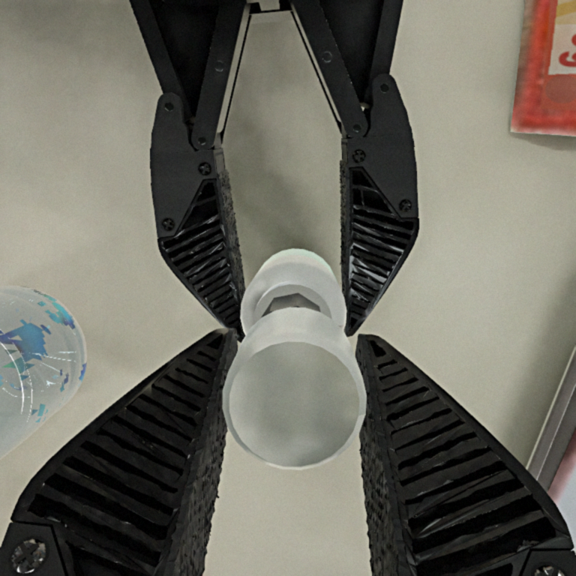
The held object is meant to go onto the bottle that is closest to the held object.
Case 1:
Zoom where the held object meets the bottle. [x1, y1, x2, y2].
[240, 200, 450, 410]
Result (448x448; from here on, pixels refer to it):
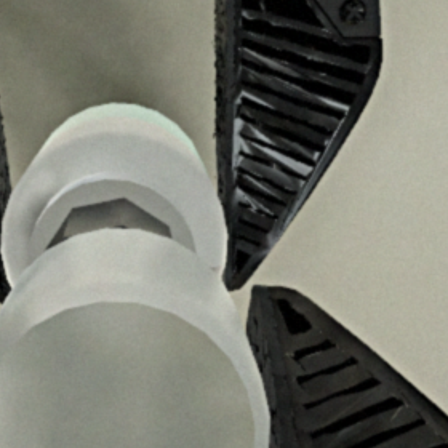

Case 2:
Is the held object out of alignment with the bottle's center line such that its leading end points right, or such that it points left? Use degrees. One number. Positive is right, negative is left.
0

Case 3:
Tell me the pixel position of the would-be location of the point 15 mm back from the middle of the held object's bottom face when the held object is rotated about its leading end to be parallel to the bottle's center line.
(117, 394)

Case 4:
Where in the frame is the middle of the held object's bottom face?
(119, 349)

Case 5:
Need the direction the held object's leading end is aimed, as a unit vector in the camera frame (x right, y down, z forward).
[0.03, -0.14, 0.99]

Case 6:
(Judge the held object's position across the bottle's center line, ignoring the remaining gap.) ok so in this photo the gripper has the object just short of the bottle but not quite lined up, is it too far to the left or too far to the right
too far to the right

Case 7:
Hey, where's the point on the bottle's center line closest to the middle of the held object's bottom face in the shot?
(101, 374)

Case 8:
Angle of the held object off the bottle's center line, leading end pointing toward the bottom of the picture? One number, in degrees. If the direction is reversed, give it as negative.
0

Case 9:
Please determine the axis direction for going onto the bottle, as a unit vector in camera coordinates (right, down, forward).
[0.03, -0.15, 0.99]

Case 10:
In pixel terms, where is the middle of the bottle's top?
(107, 301)

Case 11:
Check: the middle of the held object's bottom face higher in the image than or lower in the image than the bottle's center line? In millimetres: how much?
3 mm higher

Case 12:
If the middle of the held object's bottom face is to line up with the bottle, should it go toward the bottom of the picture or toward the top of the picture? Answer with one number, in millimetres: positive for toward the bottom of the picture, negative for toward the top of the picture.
3

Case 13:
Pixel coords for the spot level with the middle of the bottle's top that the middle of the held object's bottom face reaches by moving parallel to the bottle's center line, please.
(122, 281)

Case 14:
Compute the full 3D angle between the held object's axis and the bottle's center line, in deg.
0
